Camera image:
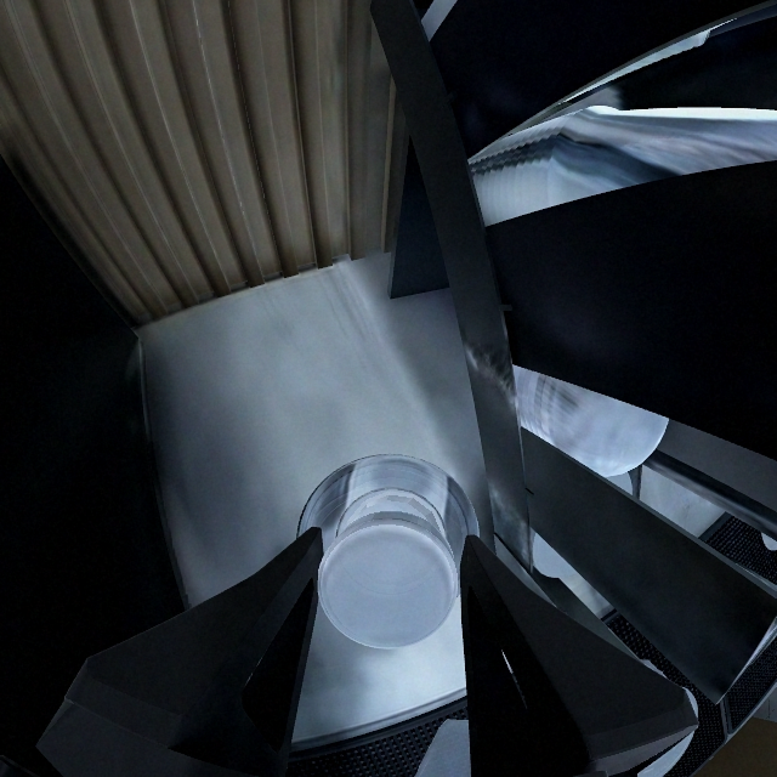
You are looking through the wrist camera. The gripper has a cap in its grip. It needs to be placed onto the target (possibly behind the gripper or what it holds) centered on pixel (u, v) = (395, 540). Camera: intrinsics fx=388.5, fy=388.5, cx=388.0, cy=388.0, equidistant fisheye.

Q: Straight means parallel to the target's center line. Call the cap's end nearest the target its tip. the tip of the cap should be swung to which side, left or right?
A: left

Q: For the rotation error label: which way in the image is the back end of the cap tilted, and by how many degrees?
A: Left, 3.3°

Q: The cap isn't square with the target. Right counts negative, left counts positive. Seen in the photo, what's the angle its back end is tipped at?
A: 3.3°

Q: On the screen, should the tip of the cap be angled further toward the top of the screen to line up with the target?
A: No

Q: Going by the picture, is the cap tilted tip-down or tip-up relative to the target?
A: tip-up

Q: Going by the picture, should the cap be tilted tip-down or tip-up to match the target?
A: tip-down

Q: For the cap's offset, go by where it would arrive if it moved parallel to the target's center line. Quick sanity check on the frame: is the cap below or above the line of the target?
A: Below

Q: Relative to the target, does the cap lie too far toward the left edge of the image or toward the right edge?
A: It lies too far toward the left edge.
